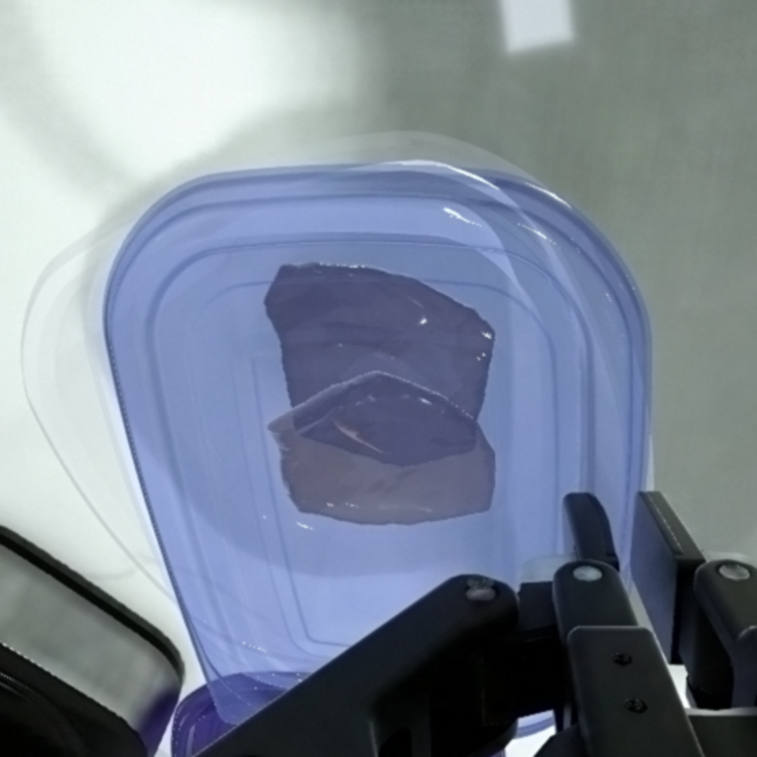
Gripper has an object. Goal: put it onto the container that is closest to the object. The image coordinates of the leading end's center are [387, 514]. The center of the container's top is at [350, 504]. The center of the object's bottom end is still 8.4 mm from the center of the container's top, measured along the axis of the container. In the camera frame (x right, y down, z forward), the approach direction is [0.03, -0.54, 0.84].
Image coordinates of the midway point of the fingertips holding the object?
[611, 530]
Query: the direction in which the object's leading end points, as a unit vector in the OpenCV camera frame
[0.08, -0.51, 0.86]
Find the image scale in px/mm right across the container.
3.9
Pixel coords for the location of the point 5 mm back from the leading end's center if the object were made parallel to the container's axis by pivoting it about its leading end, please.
[384, 528]
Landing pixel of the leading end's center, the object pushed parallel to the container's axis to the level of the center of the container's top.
[391, 493]
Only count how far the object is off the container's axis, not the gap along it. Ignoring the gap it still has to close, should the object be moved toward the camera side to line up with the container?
No
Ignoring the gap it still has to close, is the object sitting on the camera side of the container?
Yes
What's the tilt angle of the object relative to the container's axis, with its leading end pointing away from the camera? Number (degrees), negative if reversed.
1
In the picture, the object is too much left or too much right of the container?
Too much right
